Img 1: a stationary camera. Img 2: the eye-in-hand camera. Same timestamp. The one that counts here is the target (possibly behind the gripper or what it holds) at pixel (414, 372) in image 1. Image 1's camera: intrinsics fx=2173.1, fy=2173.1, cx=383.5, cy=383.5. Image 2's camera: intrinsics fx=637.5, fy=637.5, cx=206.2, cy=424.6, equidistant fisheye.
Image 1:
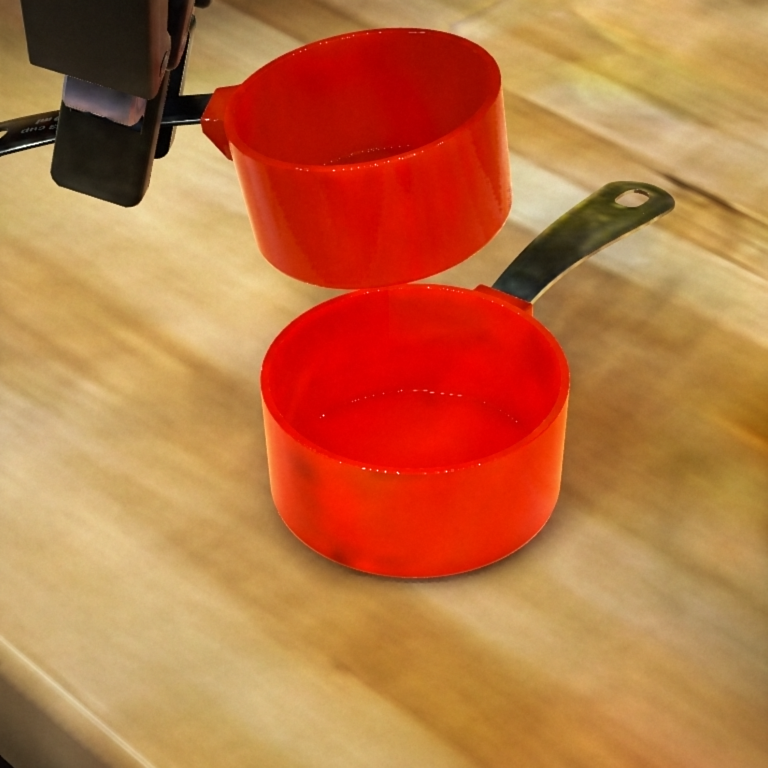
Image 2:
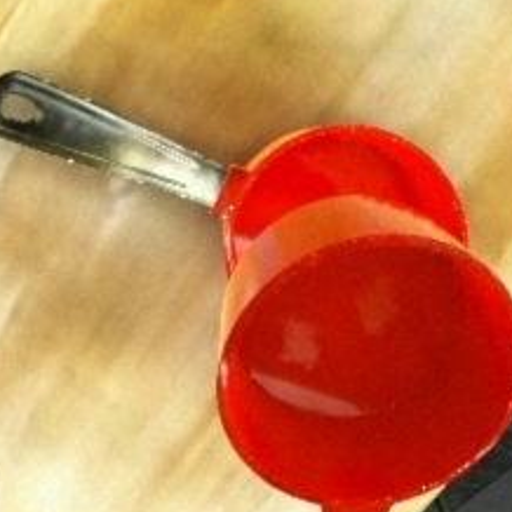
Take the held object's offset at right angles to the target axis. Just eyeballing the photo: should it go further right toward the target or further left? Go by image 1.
It should go further right.

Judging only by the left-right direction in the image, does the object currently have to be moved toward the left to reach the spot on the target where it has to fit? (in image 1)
No

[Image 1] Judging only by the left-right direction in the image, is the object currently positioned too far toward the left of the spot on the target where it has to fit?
Yes

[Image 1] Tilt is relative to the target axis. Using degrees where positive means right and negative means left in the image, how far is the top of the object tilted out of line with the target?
-9°

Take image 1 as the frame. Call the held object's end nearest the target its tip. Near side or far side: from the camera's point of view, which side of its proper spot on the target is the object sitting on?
Far side

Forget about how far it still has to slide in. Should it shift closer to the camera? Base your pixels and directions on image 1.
Yes

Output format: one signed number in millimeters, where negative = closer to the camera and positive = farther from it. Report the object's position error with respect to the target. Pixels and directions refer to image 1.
10

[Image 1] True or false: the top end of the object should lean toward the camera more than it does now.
True
